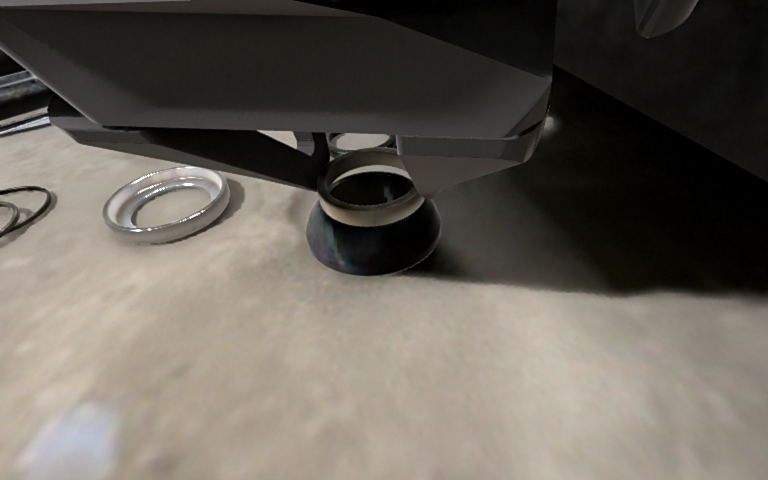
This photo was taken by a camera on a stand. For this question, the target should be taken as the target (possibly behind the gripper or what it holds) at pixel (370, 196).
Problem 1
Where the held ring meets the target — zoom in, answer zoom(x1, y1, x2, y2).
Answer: zoom(260, 90, 480, 310)
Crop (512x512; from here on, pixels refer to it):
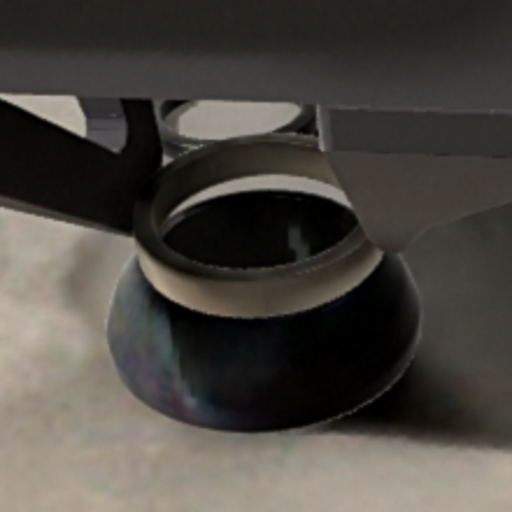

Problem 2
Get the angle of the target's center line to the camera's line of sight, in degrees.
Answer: 57

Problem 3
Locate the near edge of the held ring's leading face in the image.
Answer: (271, 317)

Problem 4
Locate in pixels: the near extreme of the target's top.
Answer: (264, 325)

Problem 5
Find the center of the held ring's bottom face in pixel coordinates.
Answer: (262, 235)

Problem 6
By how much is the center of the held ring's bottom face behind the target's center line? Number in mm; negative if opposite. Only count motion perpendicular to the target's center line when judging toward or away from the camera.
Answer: -4.0

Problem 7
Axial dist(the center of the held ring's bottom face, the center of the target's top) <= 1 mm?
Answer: No

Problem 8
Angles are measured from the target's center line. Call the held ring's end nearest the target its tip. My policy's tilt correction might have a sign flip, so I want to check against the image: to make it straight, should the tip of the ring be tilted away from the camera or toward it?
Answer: The tip should be tilted toward the camera.

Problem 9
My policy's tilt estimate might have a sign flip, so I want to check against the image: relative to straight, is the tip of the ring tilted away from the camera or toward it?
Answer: The tip is tilted away from the camera.

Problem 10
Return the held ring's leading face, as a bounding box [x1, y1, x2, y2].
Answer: [138, 166, 388, 318]

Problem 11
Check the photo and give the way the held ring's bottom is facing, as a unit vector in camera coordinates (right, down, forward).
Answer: [0.08, 0.73, 0.68]

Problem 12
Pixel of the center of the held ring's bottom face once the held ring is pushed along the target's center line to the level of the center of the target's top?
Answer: (265, 263)

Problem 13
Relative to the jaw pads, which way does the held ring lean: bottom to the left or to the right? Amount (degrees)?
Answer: 0°

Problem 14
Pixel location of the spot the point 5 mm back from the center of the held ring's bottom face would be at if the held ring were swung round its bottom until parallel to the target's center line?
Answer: (260, 204)

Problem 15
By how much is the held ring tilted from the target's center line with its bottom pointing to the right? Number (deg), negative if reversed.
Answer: 1
